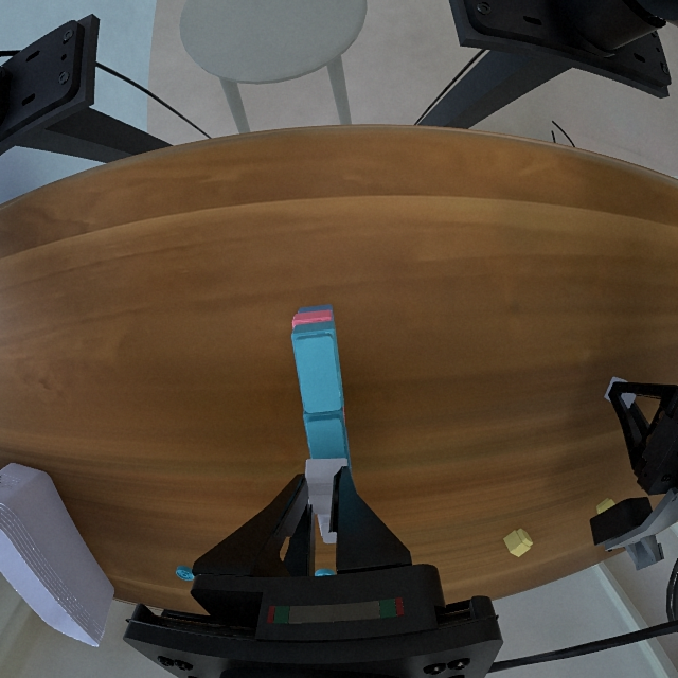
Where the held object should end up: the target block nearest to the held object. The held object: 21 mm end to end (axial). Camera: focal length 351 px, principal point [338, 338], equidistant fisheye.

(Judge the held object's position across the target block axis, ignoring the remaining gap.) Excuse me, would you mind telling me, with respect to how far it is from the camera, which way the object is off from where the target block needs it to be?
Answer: Too far from the camera

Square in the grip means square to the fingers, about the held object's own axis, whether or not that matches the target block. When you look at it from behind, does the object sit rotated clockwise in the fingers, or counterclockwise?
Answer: clockwise

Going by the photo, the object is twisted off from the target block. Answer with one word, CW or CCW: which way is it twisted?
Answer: CW

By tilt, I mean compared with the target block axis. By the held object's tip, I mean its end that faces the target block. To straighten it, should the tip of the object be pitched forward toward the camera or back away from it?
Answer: The tip should be pitched back away from the camera.

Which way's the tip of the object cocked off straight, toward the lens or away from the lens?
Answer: Toward
